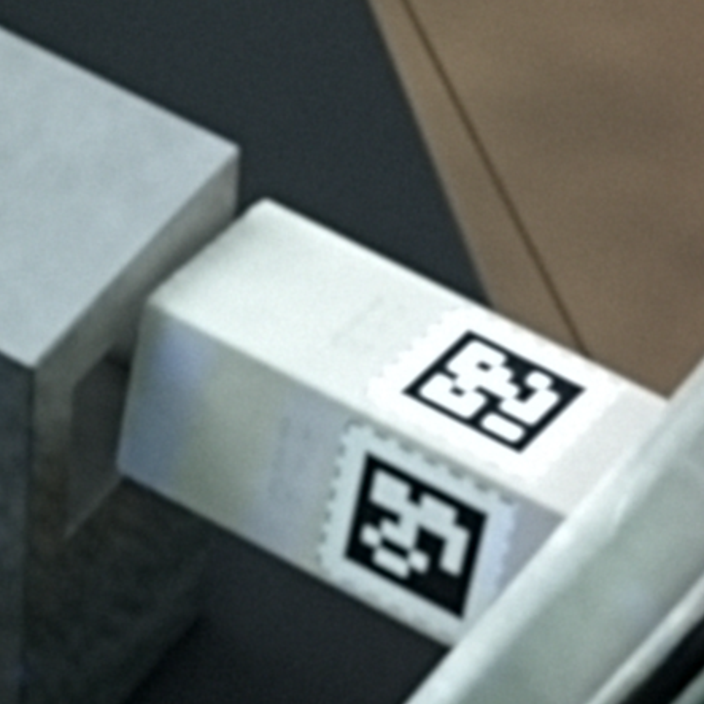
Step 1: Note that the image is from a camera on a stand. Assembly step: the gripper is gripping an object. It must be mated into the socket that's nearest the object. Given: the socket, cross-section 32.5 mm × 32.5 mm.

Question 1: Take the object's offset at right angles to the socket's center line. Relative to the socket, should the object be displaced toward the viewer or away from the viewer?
Toward the viewer
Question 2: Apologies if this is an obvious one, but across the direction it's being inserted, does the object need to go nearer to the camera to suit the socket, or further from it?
nearer
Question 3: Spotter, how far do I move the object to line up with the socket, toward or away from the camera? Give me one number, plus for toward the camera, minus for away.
+3.9 mm
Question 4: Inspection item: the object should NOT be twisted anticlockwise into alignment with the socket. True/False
False
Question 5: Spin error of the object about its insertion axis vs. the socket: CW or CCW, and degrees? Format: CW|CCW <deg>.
CW 11
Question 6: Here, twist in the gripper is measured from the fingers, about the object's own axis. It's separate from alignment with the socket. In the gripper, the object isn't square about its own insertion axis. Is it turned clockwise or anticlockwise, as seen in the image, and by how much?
clockwise, 10°
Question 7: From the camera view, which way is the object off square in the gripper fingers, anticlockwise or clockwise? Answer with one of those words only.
clockwise
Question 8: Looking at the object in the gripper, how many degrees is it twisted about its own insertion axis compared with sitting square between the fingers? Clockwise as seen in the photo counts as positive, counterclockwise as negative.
10°
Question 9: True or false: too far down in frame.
False
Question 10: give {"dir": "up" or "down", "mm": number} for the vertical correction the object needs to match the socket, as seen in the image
{"dir": "down", "mm": 11.3}
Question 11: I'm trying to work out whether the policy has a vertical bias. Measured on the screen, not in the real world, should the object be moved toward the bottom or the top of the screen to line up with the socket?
Bottom
